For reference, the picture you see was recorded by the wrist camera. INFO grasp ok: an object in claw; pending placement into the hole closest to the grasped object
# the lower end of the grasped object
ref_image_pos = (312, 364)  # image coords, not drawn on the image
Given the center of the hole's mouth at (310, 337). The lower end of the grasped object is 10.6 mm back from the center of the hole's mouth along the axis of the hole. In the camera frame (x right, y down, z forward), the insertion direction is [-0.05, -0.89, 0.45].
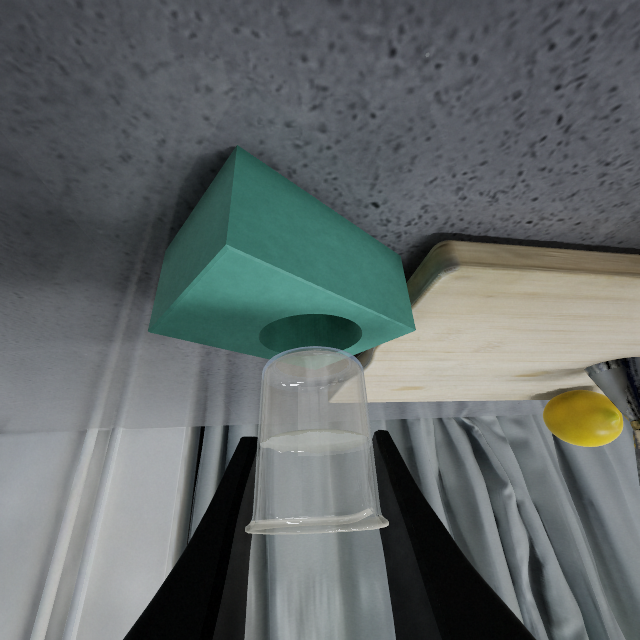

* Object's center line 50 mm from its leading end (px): (316, 493)
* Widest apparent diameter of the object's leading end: 91 px
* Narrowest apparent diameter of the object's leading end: 37 px
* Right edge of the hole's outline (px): (362, 335)
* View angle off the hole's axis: 67°
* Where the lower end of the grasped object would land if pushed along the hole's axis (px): (311, 342)
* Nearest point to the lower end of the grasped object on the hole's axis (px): (311, 360)

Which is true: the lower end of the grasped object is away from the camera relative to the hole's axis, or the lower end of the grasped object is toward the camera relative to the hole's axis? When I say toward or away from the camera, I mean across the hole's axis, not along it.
Away

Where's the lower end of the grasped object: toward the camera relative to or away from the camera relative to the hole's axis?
Away

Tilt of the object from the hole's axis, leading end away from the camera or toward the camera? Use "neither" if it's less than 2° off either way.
Away

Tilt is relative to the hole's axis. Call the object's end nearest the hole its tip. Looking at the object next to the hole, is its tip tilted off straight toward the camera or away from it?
Its tip is tilted off away from the camera.
